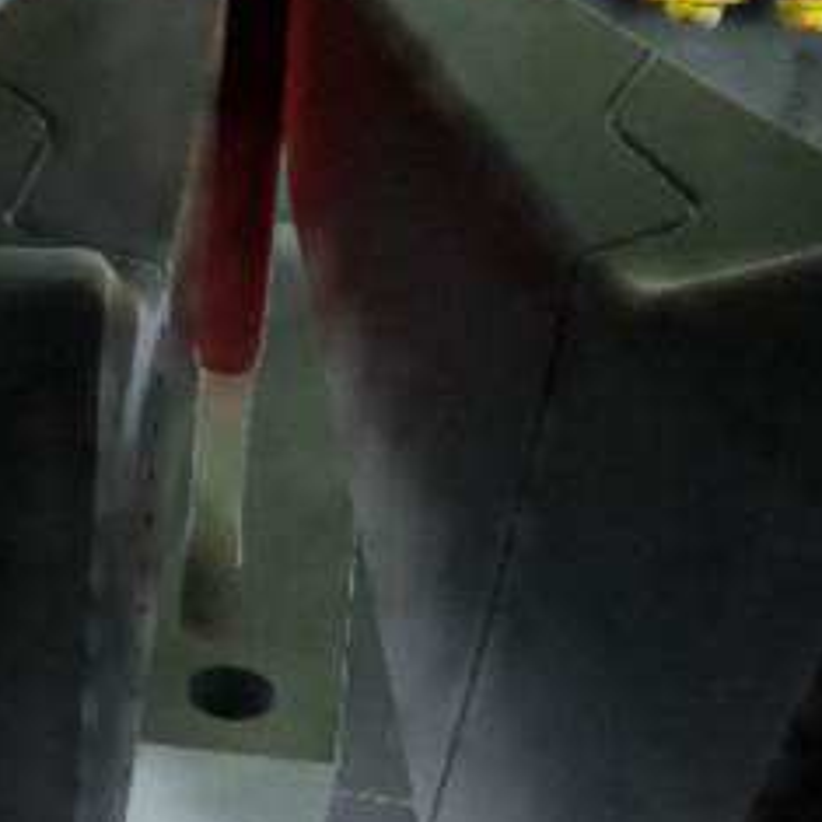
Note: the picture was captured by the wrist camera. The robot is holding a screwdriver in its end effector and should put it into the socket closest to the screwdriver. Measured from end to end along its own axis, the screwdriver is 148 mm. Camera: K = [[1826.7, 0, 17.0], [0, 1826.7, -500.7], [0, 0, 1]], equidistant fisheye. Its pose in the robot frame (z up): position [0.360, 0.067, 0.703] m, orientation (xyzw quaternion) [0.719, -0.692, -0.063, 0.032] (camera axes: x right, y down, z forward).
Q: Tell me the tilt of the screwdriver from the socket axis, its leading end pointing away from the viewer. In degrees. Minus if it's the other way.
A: -5

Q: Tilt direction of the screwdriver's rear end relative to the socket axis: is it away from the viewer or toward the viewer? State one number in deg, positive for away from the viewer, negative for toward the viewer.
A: 5
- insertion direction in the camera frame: [-0.04, 0.99, 0.14]

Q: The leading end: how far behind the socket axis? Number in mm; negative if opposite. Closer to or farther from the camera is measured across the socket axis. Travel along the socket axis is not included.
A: 3
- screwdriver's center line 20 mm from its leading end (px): (225, 394)

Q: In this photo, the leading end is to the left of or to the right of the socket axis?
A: left

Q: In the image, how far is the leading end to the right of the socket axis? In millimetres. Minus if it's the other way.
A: -2
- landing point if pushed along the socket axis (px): (201, 657)

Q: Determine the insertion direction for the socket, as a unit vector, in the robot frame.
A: [-1.00, 0.00, 0.00]
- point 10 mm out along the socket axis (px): (245, 585)

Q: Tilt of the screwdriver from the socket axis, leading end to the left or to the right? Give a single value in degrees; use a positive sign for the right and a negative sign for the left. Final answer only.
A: 1
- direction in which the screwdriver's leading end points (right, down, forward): [-0.03, 1.00, 0.05]

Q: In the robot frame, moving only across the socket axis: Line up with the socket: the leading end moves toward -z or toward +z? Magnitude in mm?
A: +z, 4 mm
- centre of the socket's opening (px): (230, 692)
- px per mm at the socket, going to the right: 15.3
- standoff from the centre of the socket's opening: 2 mm
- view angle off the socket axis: 45°
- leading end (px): (203, 638)
